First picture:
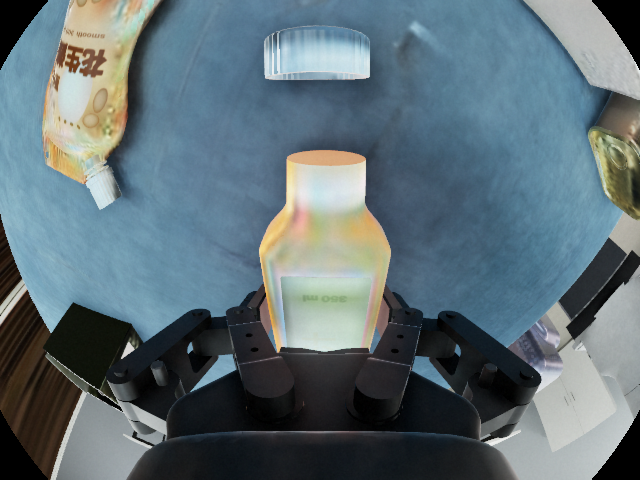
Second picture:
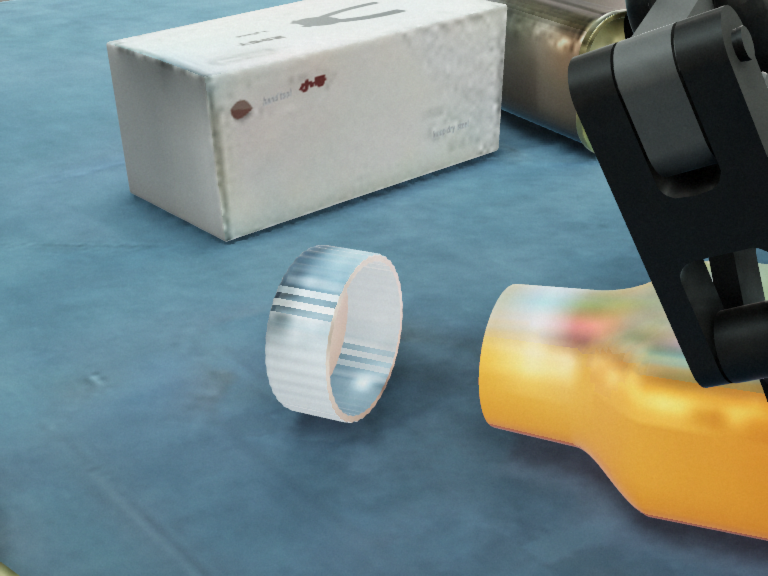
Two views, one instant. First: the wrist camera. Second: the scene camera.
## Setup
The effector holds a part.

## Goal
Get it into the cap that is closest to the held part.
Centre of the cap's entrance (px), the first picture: (317, 76)
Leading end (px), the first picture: (326, 156)
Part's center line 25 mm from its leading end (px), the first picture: (325, 210)
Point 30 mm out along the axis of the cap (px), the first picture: (317, 147)
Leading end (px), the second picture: (507, 355)
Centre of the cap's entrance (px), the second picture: (366, 338)
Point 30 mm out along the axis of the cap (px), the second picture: (484, 361)
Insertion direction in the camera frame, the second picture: [-0.90, -0.16, 0.41]
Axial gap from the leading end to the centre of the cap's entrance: 34 mm
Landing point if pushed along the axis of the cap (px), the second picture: (373, 330)
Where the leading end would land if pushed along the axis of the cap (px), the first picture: (326, 76)

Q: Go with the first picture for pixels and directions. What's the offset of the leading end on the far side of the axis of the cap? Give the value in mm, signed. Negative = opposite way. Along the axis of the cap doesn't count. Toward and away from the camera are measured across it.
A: 0

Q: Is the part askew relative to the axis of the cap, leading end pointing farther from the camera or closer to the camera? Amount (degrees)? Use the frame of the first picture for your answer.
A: 2 degrees farther

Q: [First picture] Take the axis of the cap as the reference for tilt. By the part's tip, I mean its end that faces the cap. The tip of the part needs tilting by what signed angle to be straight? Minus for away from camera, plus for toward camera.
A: +2°
